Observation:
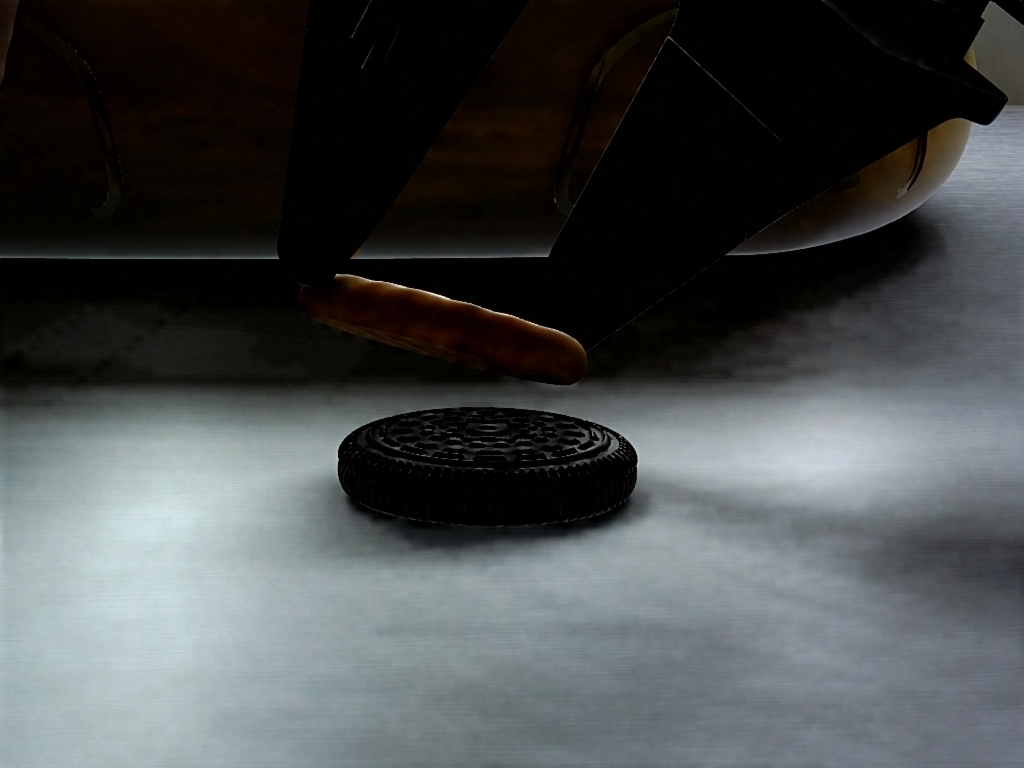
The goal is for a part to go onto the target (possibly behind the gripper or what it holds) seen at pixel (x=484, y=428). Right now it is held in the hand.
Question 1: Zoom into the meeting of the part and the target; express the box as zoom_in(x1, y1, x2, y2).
zoom_in(120, 160, 640, 680)
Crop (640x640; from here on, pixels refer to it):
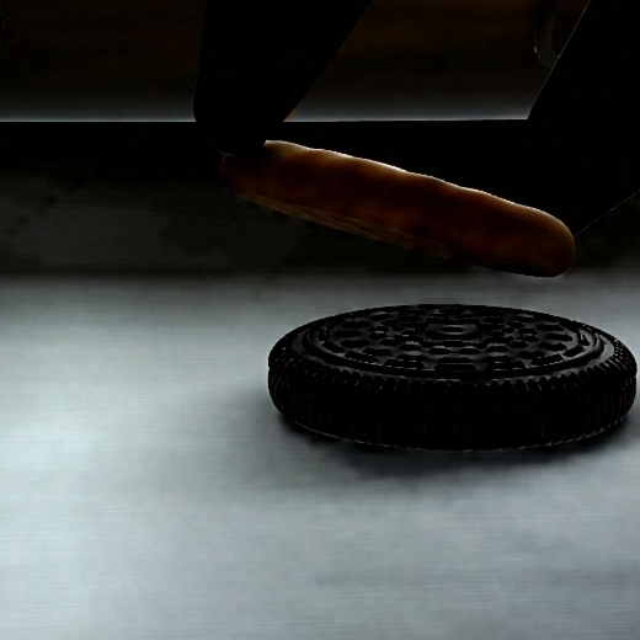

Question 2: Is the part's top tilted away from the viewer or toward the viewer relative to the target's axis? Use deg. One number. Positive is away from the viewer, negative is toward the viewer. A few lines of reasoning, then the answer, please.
If it were straight, the part would be seen about 78° from end-on
It's seen about 93° from end-on
Its top leans 93 - 78 = 15° away from the viewer, so its lower end points toward the viewer
Final answer: +15

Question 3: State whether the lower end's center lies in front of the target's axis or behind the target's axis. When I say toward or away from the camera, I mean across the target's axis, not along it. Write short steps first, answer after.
Lower end at [392, 236], target at [448, 330]
Gap along the axis ≈ 9.1 mm
Pushed straight on, it lands at [391, 310]
Its miss has a component of 19.8 px away from the viewer
Scale that way ≈ 1.89 px/mm
Offset = 19.8 / 1.89 = 10.5 mm
Final answer: Behind

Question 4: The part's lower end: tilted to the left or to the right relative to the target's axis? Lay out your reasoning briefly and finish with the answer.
Lower end at [392, 236]
10 mm back along its center line: [413, 156]
If it were straight, that would be at [393, 155]
The difference has a component of 20.1 px to the right
At about 8.27 px/mm, that's 20.1 / 8.27 = 2.4 mm
Its top leans asin(2.4 / 10) = 14° that way, so its lower end points to the left
Final answer: Left

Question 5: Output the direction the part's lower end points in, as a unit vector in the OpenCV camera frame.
[-0.26, 0.97, -0.05]

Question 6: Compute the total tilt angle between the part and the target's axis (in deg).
21
